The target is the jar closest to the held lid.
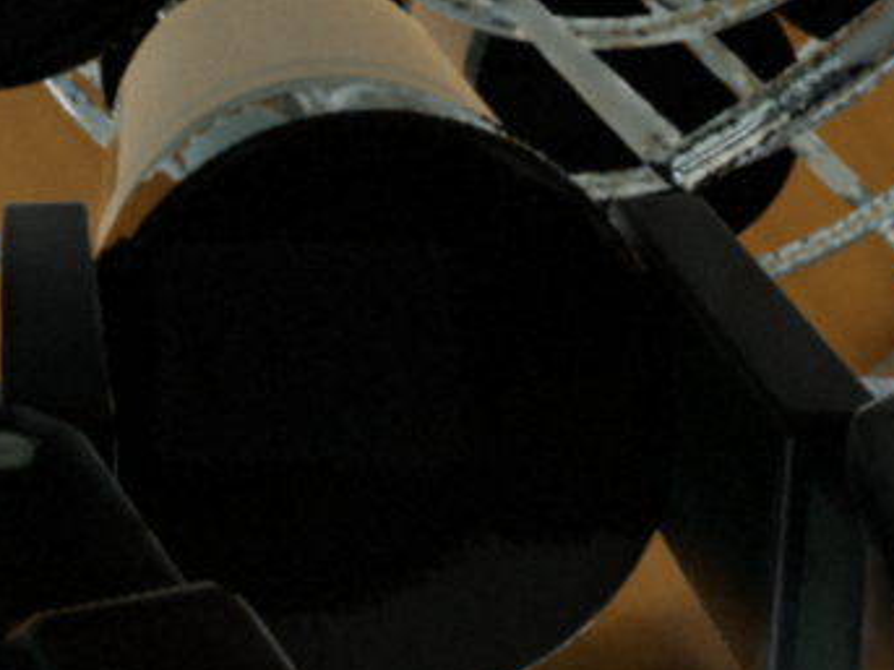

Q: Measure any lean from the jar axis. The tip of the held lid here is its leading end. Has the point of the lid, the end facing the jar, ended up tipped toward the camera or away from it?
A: Away from it
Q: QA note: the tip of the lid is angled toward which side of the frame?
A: Left
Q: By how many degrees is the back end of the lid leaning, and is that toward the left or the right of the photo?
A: 3.9°, toward the right.
